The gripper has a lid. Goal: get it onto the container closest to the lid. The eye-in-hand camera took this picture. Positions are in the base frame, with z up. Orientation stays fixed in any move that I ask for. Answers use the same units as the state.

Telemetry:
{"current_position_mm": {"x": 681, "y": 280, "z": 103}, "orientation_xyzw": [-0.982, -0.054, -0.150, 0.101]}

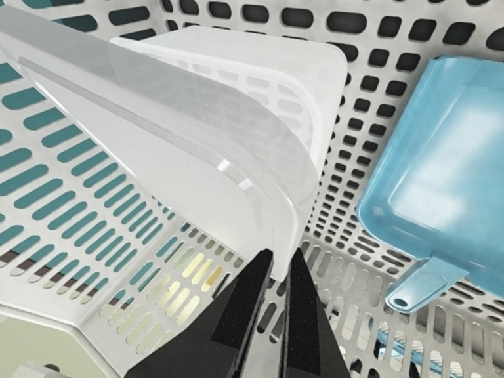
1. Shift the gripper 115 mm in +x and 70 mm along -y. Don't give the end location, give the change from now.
{"x": 115, "y": -70, "z": 0}
